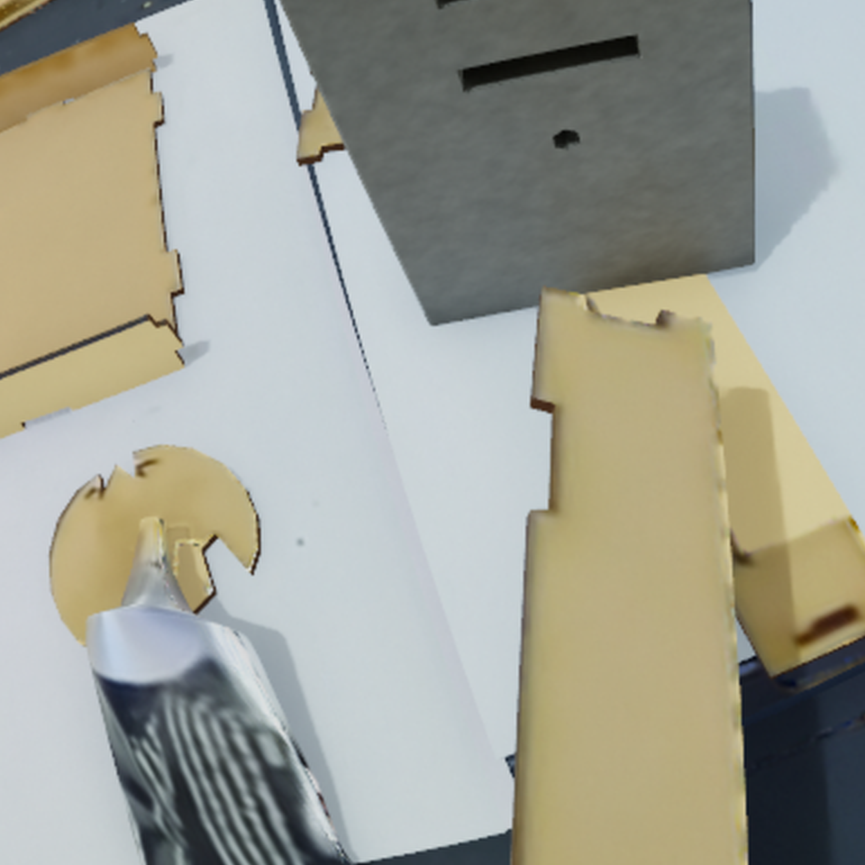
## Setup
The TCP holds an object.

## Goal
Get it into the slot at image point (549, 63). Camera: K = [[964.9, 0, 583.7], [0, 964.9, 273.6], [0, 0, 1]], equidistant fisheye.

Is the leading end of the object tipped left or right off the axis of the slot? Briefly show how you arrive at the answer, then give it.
Leading end at x=626, y=307
50 mm back along its center line: x=627, y=648
If it were straight, that would be at x=692, y=652
The difference has a component of 62.8 px left
At about 8.74 px/mm, that's 62.8 / 8.74 = 7.2 mm
Its tail end leans asin(7.2 / 50) = 8° that way, so its leading end points right
Answer: right
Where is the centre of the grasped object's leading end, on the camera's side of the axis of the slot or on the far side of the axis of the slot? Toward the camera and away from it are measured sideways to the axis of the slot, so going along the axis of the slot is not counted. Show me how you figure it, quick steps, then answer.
Leading end at x=626, y=307, slot at x=549, y=63
Gap along the axis ≈ 35.5 mm
Pushed straight in, it lands at x=592, y=131
Its miss has a component of 74.7 px away from the camera
Scale that way ≈ 4.62 px/mm
Offset = 74.7 / 4.62 = 16.2 mm
Answer: far side
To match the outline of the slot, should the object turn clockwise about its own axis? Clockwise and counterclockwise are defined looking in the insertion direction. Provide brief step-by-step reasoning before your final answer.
Across its leading end, its midline runs from x=540, y=291 to x=709, y=322
Matched to the slot, that would run from x=540, y=313 to x=714, y=300
So it's rolled about 23° clockwise
Answer: no
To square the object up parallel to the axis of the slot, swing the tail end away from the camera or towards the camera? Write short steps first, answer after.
If it were straight, the object would be seen about 55° from end-on
It's seen about 50° from end-on
Its tail end leans 55 - 50 = 5° towards the camera, so its leading end points away from the camera
Answer: away
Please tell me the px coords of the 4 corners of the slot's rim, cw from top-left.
x=456, y=70, x=637, y=34, x=641, y=58, x=464, y=93
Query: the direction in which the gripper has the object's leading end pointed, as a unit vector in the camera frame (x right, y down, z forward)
[0.02, -0.75, 0.66]
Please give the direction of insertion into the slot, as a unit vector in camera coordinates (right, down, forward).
[-0.13, -0.79, 0.60]
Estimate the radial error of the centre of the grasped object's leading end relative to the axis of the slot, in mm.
16.8 mm
